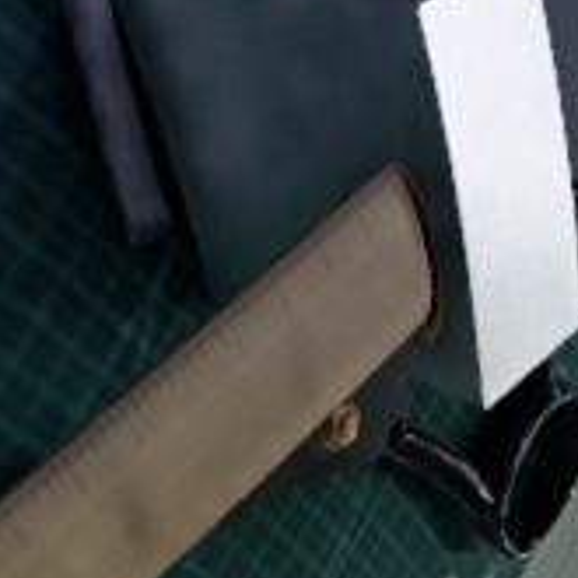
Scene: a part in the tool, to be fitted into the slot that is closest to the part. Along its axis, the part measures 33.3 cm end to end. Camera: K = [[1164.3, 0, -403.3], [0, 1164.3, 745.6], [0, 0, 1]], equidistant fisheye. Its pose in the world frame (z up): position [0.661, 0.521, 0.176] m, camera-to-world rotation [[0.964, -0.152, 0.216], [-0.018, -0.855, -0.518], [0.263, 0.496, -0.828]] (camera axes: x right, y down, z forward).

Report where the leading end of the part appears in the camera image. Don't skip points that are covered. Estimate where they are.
(415, 242)

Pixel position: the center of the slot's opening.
(425, 257)

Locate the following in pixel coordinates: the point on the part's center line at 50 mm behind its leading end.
(211, 434)

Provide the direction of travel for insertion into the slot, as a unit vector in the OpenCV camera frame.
[0.82, -0.57, -0.08]

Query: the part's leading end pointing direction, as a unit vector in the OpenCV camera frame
[0.77, -0.64, -0.08]

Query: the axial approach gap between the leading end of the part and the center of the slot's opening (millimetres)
10.1 mm

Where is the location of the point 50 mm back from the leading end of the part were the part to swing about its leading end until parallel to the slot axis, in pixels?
(190, 406)

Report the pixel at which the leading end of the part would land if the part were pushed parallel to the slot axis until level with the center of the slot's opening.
(452, 216)

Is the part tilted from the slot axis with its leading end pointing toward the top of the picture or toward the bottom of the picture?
up

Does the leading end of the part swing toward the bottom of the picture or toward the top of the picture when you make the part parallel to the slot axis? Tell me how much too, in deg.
down, 5 degrees

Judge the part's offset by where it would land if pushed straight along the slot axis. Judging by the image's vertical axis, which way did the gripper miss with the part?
Up

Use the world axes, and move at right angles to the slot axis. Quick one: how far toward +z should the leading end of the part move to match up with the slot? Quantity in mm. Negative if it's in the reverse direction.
-7.3

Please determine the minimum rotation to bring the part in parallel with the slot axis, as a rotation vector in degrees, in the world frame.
[1, -3, -4]

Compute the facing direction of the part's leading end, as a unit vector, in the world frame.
[0.82, 0.57, -0.05]

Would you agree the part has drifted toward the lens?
Yes

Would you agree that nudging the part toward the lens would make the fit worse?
Yes

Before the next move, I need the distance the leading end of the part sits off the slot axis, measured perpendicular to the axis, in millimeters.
11.4 mm
